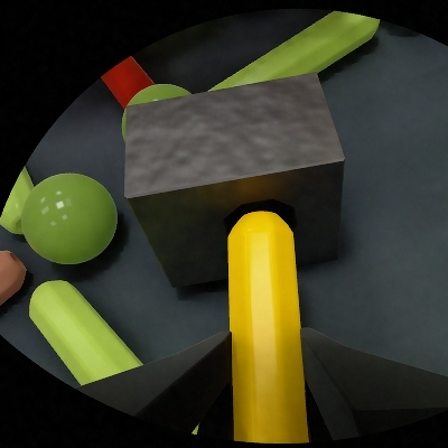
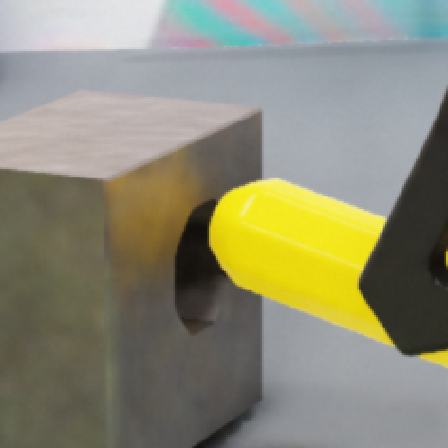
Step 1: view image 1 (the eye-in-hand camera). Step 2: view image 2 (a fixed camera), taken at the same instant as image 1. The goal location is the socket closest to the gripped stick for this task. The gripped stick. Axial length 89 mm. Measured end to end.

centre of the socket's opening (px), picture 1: [260, 223]
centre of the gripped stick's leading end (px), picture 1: [260, 218]
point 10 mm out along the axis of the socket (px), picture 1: [265, 251]
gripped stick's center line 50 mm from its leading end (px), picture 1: [269, 410]
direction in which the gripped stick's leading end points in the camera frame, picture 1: [-0.03, -0.91, 0.42]
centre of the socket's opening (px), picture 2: [203, 266]
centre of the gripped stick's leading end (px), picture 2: [225, 220]
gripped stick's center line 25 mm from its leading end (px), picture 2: [353, 268]
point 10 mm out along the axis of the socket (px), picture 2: [257, 273]
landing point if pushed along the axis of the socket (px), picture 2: [203, 217]
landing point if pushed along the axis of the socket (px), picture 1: [257, 206]

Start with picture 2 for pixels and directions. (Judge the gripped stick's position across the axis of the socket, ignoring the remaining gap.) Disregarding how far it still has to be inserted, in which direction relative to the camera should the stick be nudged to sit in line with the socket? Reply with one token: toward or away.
away

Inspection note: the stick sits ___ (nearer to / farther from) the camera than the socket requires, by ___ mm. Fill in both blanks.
Nearer to, 2 mm

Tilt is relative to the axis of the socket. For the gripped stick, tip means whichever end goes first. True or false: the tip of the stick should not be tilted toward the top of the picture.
True

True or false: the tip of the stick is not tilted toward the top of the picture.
False

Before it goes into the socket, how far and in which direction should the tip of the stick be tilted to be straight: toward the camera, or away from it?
3° toward the camera

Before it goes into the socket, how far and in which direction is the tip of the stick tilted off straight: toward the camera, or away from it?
3° away from the camera

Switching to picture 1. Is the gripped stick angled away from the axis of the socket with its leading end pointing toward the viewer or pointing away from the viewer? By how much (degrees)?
toward, 11 deg

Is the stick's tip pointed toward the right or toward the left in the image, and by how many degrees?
Toward the right, 7°

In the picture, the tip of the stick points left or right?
right
